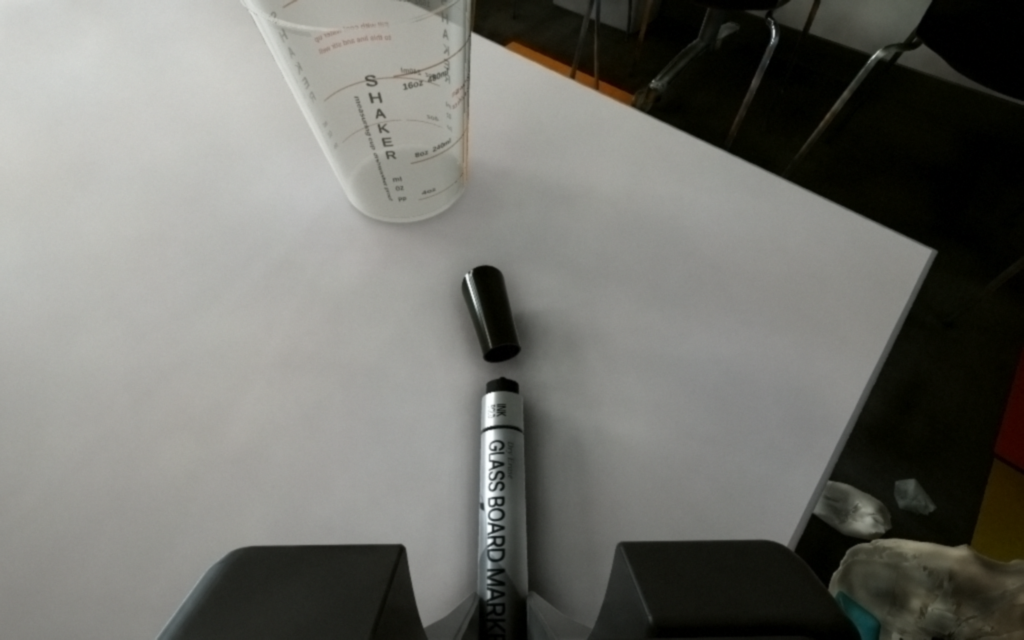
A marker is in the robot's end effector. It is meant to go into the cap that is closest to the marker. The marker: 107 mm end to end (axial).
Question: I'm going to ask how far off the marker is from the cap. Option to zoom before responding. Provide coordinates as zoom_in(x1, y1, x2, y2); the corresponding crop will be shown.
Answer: zoom_in(410, 340, 600, 530)
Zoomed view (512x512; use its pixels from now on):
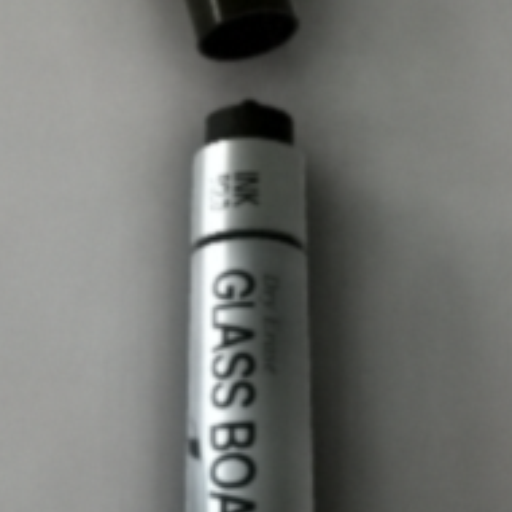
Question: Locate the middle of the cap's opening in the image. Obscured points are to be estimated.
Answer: (248, 35)
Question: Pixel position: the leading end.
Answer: (249, 99)
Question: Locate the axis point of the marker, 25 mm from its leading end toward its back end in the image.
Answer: (249, 262)
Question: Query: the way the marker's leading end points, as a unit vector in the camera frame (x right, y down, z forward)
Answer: [-0.01, -0.84, 0.54]
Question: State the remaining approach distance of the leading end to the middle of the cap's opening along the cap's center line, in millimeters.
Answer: 9.2 mm
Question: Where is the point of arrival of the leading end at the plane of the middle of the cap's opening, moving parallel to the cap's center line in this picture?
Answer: (234, 46)
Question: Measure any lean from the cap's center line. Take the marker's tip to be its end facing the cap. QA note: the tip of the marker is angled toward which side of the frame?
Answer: Right
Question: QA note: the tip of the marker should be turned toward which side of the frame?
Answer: Left
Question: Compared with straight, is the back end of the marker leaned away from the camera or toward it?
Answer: Toward the camera
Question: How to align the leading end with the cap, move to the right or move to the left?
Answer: Right
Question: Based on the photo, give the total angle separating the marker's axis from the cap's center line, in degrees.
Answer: 14.0 deg
